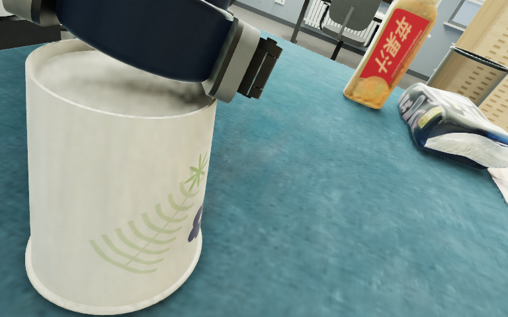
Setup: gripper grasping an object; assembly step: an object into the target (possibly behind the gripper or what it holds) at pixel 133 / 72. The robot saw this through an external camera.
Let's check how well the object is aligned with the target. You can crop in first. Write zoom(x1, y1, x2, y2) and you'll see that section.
zoom(0, 0, 310, 310)
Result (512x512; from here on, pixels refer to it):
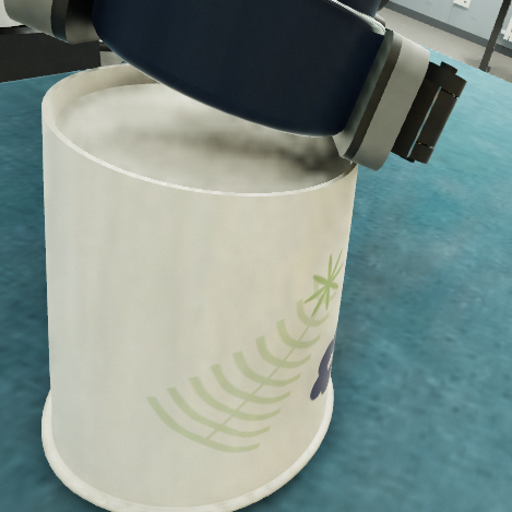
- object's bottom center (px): (231, 83)
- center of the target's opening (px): (220, 119)
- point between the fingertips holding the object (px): (242, 36)
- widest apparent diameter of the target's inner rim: 309 px
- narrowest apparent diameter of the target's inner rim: 118 px
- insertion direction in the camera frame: [-0.29, 0.77, 0.56]
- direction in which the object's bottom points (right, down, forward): [-0.46, 0.80, 0.38]
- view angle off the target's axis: 66°
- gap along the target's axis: 8.2 mm
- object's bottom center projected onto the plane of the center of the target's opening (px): (228, 127)
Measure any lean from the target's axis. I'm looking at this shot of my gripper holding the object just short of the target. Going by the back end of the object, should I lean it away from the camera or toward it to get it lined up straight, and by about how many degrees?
Toward the camera, 6°
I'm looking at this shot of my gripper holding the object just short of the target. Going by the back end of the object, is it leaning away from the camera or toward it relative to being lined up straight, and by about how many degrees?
Away from the camera, 6°
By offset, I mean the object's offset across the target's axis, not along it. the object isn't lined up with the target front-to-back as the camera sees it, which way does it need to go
back, away from the camera
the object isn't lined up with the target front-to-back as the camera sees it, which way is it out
forward, toward the camera
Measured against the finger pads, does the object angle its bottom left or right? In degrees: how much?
0°
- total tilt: 14°
